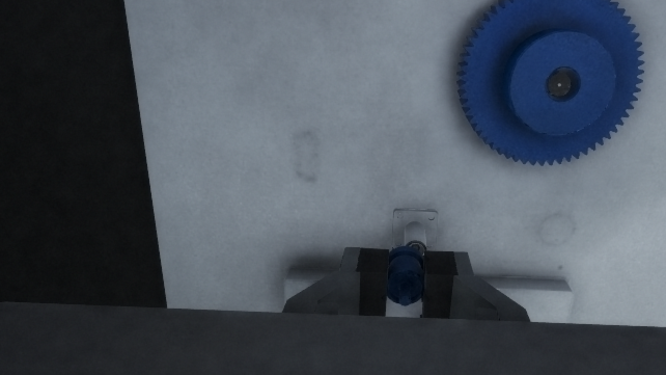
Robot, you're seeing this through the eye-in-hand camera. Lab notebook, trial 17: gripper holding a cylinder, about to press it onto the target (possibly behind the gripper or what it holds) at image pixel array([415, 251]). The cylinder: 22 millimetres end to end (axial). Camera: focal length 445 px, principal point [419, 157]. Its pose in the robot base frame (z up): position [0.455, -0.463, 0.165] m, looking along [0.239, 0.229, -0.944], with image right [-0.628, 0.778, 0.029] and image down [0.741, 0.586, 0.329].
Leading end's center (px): [404, 263]
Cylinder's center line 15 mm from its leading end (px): [404, 287]
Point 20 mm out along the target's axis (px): [416, 284]
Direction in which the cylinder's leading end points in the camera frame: [-0.03, -0.31, 0.95]
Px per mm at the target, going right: 2.7
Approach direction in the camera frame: [-0.03, -0.33, 0.94]
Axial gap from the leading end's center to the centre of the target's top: 4.8 mm
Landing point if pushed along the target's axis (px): [404, 255]

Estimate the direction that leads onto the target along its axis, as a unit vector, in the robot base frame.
[0.00, 0.00, -1.00]

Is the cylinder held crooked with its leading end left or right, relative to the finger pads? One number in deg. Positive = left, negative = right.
0

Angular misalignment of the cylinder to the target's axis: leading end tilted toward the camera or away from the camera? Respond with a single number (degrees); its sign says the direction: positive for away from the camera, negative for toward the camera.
1

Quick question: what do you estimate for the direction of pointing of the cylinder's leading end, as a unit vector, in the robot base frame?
[0.01, 0.02, -1.00]

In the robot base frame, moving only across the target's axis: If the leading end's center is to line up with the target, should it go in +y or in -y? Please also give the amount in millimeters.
1.9 mm +y

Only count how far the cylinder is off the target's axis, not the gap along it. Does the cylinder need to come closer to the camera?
Yes.
